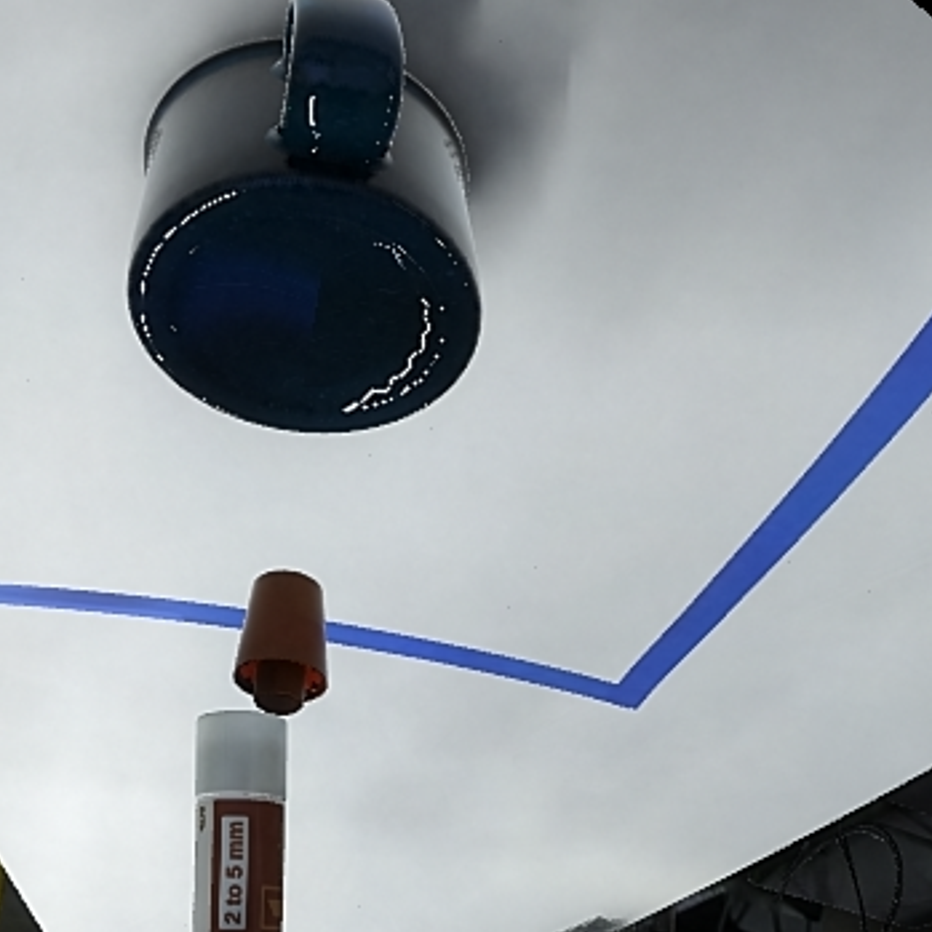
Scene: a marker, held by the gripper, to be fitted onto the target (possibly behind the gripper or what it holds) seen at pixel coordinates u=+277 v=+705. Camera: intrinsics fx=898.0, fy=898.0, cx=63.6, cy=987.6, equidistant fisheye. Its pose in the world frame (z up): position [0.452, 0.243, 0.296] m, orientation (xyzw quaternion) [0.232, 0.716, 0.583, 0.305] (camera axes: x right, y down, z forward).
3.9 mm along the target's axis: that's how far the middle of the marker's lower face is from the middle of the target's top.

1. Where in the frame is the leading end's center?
(241, 720)
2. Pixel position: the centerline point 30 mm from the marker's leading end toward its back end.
(239, 872)
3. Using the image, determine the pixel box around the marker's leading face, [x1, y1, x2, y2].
[196, 709, 287, 730]
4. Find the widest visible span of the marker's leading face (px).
91 px
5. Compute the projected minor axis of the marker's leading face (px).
21 px
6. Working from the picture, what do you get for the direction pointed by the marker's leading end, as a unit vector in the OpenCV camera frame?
[0.03, -1.00, -0.07]
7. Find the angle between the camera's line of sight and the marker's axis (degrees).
76.6°
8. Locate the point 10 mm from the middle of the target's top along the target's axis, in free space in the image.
(273, 751)
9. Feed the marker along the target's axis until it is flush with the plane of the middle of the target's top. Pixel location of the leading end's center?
(243, 702)
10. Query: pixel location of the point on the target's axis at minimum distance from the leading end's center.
(276, 723)
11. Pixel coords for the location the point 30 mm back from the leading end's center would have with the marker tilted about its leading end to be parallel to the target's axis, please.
(224, 865)
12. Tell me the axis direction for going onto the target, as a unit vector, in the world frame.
[0.00, 0.00, -1.00]
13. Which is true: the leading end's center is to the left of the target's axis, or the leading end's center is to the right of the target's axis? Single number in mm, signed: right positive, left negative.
-7
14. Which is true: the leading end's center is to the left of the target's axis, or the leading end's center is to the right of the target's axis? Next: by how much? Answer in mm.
left, 7 mm
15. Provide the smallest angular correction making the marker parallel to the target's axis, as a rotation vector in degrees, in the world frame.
[14, -3, 0]
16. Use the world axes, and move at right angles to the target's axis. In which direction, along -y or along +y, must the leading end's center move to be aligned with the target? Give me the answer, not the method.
+y
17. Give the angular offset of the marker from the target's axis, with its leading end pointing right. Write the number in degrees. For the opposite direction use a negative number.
-5.7
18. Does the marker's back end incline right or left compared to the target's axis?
right
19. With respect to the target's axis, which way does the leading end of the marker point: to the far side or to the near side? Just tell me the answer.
near side
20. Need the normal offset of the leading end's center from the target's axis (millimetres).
7 mm
